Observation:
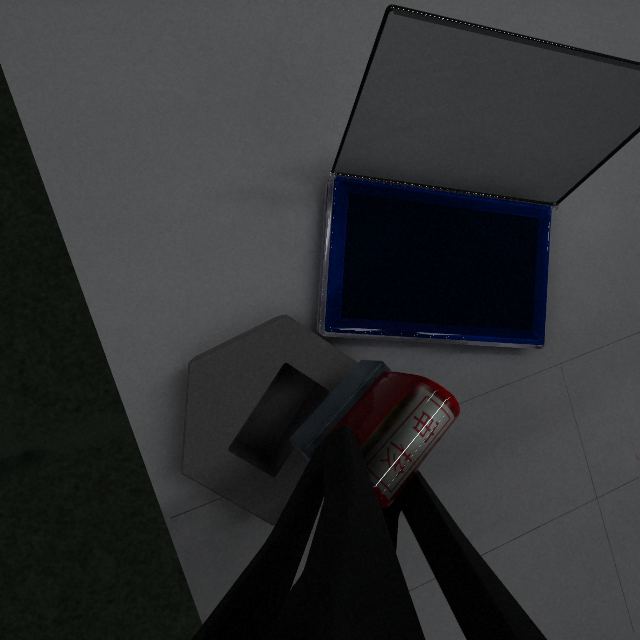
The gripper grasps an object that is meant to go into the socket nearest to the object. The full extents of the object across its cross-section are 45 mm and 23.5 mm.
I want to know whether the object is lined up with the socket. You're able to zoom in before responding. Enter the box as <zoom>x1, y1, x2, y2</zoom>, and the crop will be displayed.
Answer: <zoom>110, 240, 460, 590</zoom>
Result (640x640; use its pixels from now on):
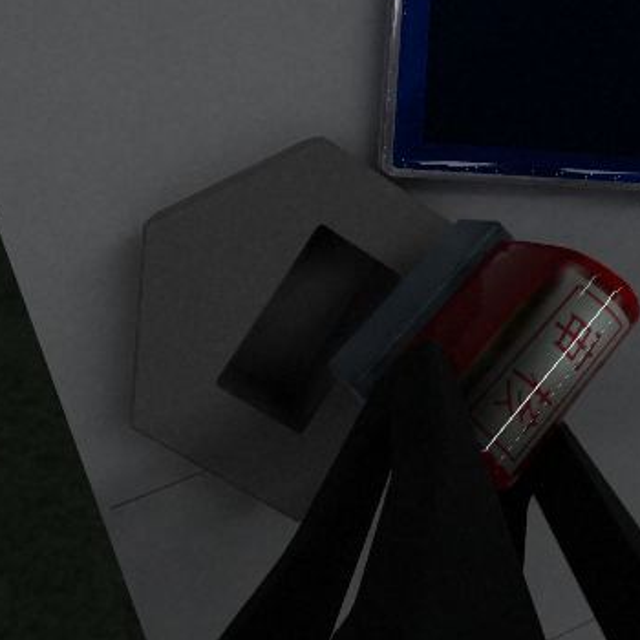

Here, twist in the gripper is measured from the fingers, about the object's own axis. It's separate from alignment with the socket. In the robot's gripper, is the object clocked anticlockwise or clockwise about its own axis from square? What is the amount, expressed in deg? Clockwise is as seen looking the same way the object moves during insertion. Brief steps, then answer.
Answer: Across its leading end, its midline runs from [361, 403] to [493, 252]
Square in the fingers, that would run from [379, 416] to [478, 238]
So it's rolled about 13° clockwise
=> 13 deg clockwise

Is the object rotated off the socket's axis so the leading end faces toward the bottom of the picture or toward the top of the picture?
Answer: Down

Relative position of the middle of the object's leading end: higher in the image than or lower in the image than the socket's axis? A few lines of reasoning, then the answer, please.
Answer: Leading end at [430, 324], socket at [310, 328]
Gap along the axis ≈ 29.2 mm
Pushed straight in, it lands at [400, 300]
Its miss has a component of 24.6 px toward the top of the picture
Scale that way ≈ 3.89 px/mm
Offset = 24.6 / 3.89 = 6.3 mm
=> Higher

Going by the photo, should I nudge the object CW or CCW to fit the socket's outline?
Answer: Nudge it 13° CCW.

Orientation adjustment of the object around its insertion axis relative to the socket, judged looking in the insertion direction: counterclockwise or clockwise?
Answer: counterclockwise

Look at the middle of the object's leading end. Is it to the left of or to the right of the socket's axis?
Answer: Right

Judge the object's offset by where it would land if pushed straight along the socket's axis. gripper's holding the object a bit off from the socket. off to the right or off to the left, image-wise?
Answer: to the right

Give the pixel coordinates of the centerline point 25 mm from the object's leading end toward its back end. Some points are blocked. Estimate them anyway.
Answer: [480, 344]

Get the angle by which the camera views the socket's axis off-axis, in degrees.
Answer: 14

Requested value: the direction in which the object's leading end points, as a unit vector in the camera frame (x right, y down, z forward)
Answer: [-0.33, 0.07, 0.94]
